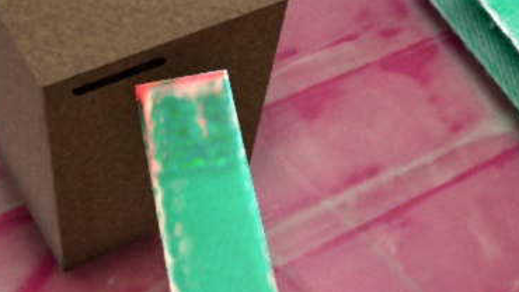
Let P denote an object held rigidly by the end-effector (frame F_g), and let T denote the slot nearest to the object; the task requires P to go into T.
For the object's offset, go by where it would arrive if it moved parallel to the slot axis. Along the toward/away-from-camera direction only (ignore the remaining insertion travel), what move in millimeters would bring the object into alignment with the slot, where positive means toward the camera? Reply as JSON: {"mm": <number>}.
{"mm": 2.5}

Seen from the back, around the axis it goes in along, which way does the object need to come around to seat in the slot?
Clockwise

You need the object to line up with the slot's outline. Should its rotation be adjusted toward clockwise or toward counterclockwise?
It should be adjusted toward clockwise.

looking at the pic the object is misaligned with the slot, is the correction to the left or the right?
to the left

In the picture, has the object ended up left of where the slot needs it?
No

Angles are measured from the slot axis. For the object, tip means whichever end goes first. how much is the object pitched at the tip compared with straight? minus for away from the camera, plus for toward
-8.1°

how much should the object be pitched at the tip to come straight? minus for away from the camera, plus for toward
+8.1°

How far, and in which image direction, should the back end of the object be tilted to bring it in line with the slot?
16.2° to the right

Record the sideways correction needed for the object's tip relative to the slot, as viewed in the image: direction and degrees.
Left, 16.2°
